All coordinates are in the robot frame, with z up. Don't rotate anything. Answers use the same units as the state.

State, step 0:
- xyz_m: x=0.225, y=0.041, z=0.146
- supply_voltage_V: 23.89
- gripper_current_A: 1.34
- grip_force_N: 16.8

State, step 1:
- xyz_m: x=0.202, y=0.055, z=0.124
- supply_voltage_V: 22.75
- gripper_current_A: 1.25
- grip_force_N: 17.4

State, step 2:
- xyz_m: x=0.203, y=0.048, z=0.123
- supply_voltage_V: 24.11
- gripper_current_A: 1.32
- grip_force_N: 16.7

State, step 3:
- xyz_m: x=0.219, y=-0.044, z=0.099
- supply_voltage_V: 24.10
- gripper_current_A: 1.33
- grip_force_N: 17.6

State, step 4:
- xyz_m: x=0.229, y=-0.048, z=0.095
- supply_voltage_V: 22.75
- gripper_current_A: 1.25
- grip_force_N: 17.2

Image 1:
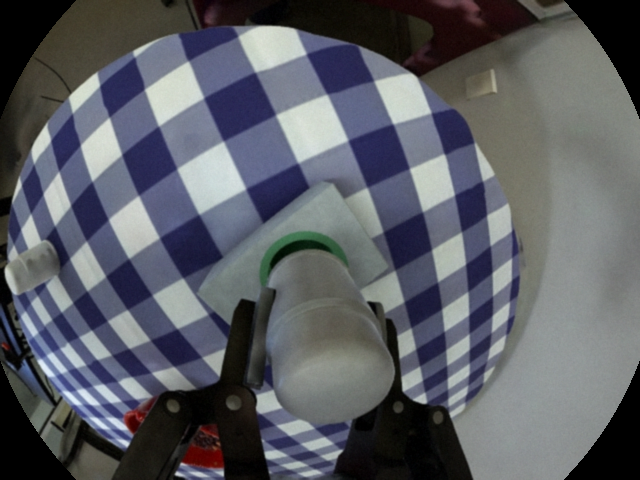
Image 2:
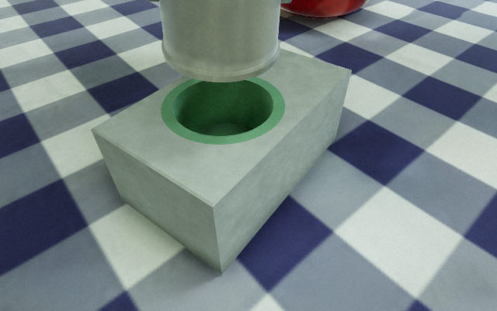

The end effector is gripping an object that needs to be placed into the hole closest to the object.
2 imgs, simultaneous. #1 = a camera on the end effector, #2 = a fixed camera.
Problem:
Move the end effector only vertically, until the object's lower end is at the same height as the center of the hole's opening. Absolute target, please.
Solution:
x=0.229, y=-0.048, z=0.067

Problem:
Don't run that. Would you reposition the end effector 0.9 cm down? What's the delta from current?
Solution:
x=0.000, y=0.000, z=-0.009
